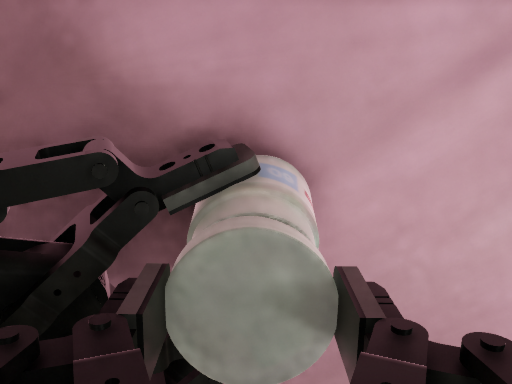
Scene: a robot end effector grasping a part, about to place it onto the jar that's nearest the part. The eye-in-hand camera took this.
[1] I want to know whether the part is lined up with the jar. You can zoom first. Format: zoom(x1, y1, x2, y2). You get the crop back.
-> zoom(130, 154, 360, 384)
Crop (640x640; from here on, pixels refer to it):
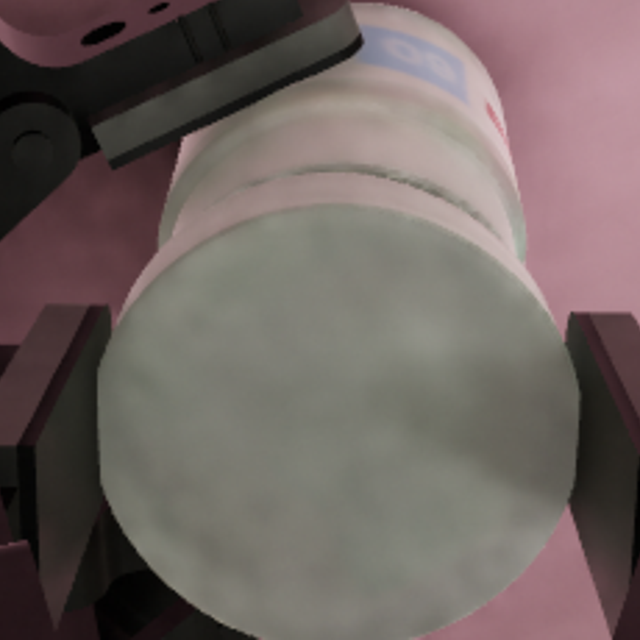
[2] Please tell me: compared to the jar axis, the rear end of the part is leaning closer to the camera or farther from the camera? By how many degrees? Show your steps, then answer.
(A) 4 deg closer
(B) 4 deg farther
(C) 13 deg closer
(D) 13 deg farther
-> If it were straight, the part would be seen about 39° from end-on
It's seen about 26° from end-on
Its rear end leans 39 - 26 = 13° closer to the camera, so its leading end points farther from the camera
Answer: C
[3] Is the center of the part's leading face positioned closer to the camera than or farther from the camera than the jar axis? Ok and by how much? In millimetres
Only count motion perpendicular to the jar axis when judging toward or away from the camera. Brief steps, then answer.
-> Leading end at (335, 386), jar at (338, 320)
Gap along the axis ≈ 8.3 mm
Pushed straight on, it lands at (337, 343)
Its miss has a component of 23.2 px farther from the camera
Scale that way ≈ 6.45 px/mm
Offset = 23.2 / 6.45 = 3.6 mm
Answer: 3.6 mm farther
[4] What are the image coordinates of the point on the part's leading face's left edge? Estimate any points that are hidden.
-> (109, 379)
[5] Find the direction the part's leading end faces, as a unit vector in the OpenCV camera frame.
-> [0.01, -0.24, 0.97]
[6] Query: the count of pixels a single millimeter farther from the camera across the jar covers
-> 6.5
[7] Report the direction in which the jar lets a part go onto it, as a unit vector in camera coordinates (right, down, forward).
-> [0.01, -0.46, 0.89]
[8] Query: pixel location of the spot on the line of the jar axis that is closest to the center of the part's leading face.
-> (336, 362)
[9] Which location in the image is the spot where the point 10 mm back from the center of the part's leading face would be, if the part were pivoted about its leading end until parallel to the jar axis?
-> (334, 443)
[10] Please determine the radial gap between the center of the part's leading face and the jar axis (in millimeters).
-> 3.6
